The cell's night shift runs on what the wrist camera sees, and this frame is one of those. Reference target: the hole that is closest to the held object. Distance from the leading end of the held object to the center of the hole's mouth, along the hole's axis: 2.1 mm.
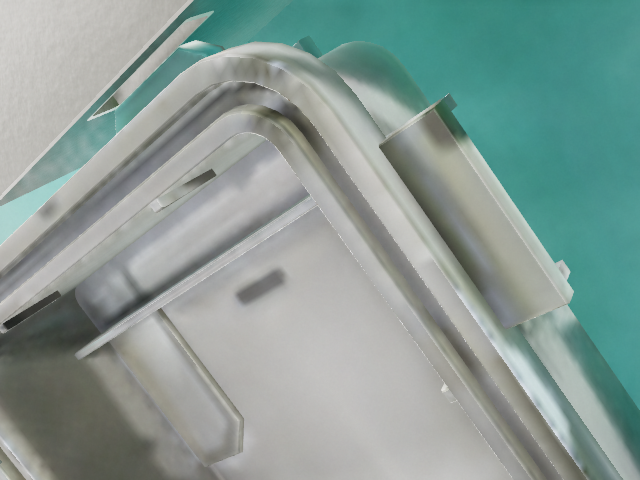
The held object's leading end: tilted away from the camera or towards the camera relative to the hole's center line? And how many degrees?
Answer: 0°

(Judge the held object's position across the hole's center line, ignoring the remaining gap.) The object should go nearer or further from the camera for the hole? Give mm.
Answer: Further, 2 mm.

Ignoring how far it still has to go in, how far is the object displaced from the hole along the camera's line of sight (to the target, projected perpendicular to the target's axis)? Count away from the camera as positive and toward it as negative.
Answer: -2 mm

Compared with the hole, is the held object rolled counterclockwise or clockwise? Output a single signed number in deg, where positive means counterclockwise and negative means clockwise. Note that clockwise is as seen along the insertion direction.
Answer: 0

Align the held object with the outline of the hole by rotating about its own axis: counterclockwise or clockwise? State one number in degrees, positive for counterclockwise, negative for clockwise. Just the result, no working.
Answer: 0

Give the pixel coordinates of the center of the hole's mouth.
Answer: (147, 68)

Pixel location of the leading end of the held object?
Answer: (153, 76)

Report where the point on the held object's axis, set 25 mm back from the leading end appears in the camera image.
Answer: (235, 188)

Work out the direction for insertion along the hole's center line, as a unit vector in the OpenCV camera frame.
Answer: [-0.58, -0.81, -0.10]

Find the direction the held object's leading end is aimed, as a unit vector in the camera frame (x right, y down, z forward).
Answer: [-0.58, -0.81, -0.10]

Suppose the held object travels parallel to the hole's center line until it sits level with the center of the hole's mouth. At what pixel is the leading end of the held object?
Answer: (146, 66)
